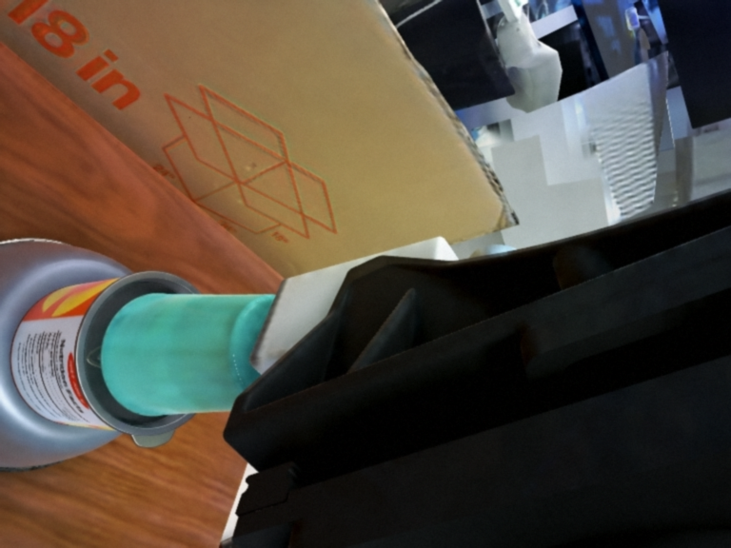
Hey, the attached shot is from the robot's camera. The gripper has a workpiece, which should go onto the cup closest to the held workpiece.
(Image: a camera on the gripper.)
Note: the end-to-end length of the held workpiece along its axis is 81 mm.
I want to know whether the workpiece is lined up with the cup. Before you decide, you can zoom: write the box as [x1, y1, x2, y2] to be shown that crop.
[190, 230, 400, 440]
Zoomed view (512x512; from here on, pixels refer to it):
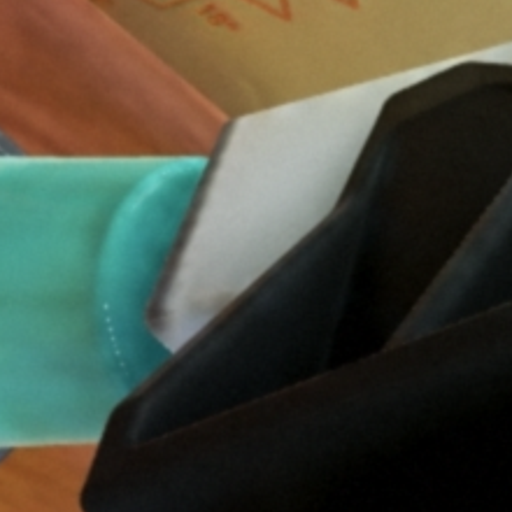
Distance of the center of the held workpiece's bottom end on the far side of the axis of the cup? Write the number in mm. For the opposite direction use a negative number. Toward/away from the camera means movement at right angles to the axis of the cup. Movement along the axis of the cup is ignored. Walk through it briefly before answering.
Leading end at (266, 295), cup at (212, 295)
Gap along the axis ≈ 10.0 mm
Pushed straight on, it lands at (212, 296)
Its miss has a component of 0.0 px farther from the camera
Scale that way ≈ 5.24 px/mm
Offset = 0.0 / 5.24 = 0.0 mm
So: 0.0
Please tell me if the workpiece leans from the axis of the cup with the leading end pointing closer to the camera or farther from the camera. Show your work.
Leading end at (266, 295)
10 mm back along its center line: (325, 278)
If it were straight, that would be at (324, 294)
The difference has a component of 2.6 px farther from the camera
At about 5.06 px/mm, that's 2.6 / 5.06 = 0.5 mm
Its back end leans asin(0.5 / 10) = 3° that way, so its leading end points closer to the camera
So: Closer
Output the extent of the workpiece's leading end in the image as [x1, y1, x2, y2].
[135, 115, 370, 481]
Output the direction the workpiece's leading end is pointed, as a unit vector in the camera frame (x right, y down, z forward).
[-0.82, 0.28, 0.50]
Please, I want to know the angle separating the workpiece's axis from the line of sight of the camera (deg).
51 deg
